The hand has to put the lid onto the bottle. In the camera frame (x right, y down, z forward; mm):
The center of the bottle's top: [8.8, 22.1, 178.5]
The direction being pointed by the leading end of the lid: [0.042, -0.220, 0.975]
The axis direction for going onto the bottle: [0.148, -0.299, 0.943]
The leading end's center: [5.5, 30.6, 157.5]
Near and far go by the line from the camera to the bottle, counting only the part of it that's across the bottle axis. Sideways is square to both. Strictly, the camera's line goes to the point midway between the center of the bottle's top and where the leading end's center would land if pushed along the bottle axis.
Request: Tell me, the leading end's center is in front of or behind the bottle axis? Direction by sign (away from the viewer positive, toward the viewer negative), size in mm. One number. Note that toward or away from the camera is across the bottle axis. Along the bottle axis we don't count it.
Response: 1.7
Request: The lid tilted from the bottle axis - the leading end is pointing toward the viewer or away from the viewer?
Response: Away
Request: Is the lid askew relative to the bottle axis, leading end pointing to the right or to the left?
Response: Left
